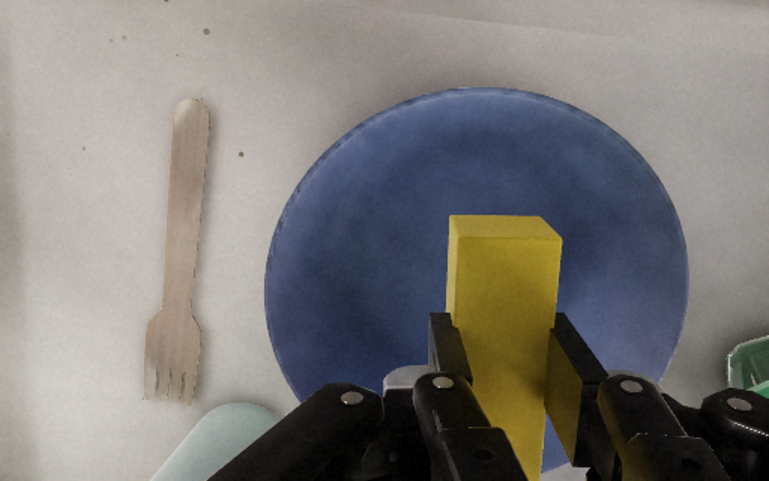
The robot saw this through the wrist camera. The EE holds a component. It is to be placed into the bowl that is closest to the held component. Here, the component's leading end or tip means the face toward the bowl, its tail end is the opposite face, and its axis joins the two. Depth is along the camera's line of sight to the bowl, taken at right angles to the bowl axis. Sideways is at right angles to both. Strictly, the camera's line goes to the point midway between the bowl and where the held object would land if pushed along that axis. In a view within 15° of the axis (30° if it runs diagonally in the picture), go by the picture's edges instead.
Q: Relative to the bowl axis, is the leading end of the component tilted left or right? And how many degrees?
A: 1° right

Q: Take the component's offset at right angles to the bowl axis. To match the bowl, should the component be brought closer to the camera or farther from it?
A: Farther

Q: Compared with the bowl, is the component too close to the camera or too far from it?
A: Too close

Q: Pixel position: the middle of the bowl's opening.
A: (474, 304)

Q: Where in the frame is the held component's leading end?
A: (487, 344)

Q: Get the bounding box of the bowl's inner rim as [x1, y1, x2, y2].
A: [269, 94, 681, 480]

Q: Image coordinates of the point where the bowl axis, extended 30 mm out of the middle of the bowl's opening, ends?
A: (485, 335)

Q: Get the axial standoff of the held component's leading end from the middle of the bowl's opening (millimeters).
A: 61

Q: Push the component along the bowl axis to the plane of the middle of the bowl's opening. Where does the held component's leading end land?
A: (463, 279)
